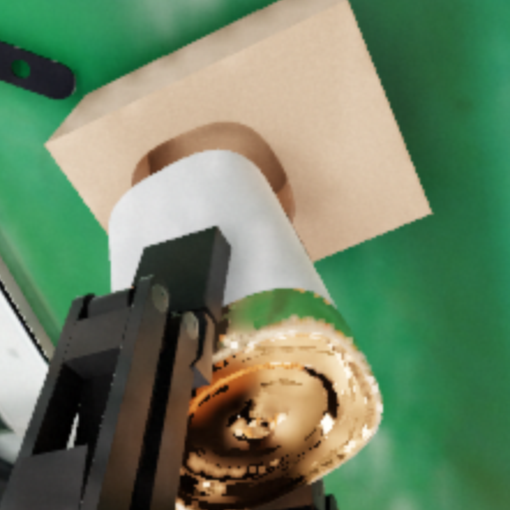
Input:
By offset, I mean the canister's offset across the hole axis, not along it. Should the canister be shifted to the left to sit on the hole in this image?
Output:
No

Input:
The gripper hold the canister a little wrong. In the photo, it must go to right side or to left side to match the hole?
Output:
Right side

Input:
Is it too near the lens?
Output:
Yes

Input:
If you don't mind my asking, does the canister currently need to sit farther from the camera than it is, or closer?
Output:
farther

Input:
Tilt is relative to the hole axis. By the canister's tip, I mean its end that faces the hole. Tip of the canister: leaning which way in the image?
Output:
Left

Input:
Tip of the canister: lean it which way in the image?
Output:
Right
